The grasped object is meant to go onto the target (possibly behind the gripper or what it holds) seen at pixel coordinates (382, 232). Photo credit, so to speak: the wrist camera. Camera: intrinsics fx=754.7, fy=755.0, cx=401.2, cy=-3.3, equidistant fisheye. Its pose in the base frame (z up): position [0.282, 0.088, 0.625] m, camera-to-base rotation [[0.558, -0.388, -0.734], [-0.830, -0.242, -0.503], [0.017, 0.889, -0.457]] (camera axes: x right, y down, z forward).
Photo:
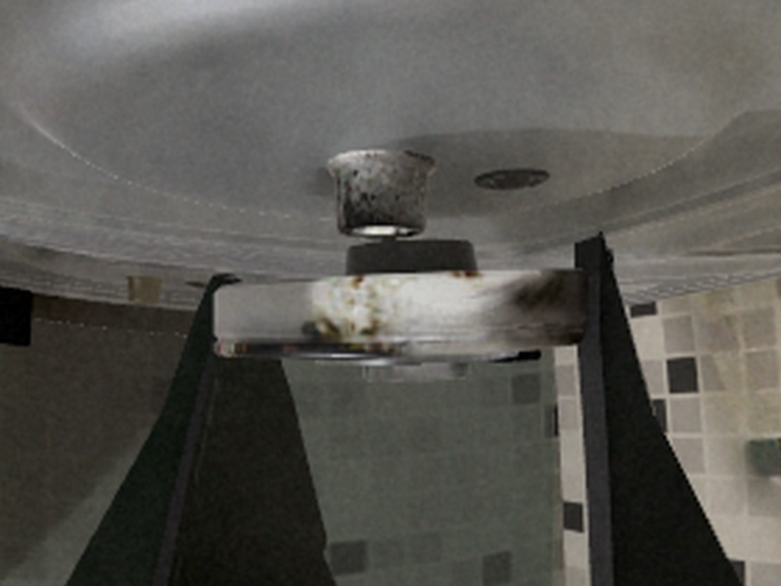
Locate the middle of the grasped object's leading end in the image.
[410, 248]
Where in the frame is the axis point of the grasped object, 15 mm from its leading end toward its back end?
[413, 333]
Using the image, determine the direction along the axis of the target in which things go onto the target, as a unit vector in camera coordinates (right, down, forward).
[-0.02, -0.89, 0.46]
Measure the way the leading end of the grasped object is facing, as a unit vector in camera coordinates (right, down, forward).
[-0.04, -0.89, 0.45]
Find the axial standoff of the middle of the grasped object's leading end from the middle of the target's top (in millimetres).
2
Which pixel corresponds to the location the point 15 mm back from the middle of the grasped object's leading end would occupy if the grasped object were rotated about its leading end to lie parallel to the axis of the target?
[411, 333]
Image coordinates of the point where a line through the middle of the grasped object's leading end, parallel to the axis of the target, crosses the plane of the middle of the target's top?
[409, 235]
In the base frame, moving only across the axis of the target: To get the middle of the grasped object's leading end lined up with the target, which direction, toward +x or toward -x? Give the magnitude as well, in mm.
0 mm
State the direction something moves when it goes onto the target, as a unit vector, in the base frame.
[0.00, 0.00, -1.00]
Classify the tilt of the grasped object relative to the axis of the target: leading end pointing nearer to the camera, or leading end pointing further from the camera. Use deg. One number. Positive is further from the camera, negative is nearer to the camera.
-1
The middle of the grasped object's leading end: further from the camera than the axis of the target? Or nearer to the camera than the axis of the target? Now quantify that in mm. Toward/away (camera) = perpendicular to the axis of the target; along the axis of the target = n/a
Can't tell exactly from this view: probably between 0 mm and 13 mm further. A closer look or another angle would help.
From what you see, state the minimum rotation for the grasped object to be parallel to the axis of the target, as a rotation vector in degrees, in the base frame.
[-1, 0, 0]
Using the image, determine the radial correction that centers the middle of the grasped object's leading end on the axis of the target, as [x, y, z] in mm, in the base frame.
[0.0, 5.7, 0.0]
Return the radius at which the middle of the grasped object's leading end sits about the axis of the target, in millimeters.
6
